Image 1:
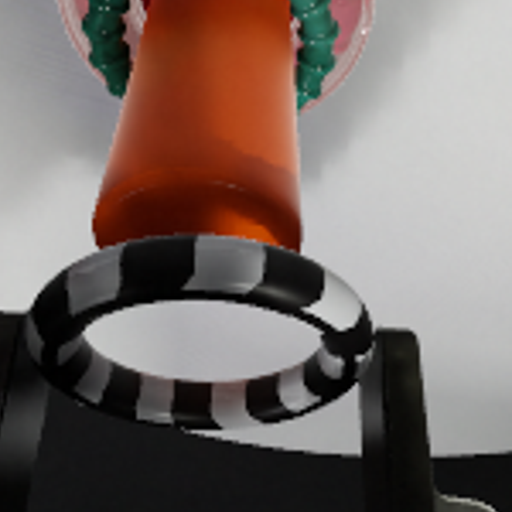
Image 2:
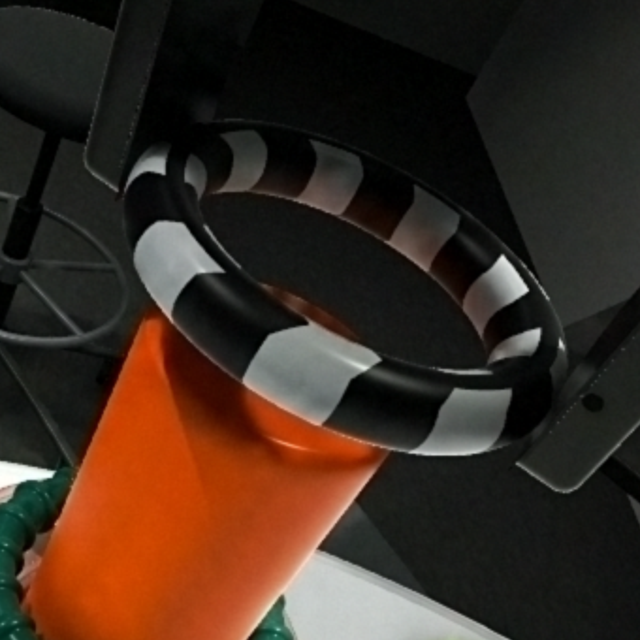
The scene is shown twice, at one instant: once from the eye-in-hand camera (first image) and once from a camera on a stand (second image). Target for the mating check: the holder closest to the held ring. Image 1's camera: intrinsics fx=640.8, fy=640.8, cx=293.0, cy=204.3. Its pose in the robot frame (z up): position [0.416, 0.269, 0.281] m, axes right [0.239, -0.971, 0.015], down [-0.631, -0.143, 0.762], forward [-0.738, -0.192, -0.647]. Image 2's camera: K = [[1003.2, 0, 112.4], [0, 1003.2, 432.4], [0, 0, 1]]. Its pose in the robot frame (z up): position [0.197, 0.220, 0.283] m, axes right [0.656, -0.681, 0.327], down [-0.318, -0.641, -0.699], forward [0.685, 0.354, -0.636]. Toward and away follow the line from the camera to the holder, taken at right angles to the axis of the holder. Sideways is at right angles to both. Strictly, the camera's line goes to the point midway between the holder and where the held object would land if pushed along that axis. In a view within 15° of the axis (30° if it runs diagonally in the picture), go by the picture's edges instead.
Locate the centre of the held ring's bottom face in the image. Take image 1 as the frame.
(208, 322)
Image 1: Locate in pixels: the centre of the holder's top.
(197, 250)
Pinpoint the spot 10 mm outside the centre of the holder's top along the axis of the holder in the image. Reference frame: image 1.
(193, 294)
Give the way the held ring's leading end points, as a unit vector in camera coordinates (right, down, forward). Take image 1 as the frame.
[-0.02, -0.76, 0.64]
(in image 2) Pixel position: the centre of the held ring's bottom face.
(328, 303)
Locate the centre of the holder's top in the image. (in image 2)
(282, 353)
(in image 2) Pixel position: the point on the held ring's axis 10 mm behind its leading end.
(366, 241)
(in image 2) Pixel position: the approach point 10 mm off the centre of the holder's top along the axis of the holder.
(314, 299)
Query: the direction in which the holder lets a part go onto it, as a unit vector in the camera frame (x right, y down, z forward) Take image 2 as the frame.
[-0.33, 0.70, 0.64]
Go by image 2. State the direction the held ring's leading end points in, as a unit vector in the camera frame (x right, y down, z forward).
[-0.33, 0.69, 0.64]
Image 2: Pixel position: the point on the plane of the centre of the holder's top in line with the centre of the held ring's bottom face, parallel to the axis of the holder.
(285, 376)
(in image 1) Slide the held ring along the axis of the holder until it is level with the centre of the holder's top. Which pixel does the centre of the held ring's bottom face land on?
(212, 264)
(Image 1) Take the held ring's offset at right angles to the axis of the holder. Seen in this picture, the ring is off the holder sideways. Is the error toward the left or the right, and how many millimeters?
Toward the right, 3 mm
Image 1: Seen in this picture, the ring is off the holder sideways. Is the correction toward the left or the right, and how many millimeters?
Toward the left, 3 mm
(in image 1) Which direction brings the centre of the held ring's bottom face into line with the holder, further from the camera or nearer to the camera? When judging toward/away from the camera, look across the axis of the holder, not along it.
Nearer
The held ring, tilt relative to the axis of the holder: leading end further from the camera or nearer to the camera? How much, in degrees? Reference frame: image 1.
0 deg
